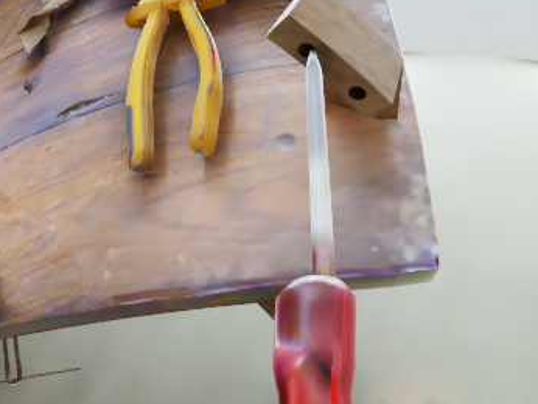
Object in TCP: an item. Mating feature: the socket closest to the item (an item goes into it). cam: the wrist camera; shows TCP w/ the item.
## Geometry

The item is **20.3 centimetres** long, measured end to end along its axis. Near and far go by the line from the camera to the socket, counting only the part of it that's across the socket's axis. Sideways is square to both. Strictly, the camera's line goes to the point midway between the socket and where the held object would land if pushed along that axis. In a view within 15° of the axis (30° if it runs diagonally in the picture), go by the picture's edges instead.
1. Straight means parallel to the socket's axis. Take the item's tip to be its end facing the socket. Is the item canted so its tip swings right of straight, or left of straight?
Left

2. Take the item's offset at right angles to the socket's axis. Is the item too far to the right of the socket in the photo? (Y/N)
Y

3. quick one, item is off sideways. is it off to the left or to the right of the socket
to the right

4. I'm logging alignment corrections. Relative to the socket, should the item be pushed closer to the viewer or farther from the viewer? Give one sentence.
It should be pushed farther from the viewer.
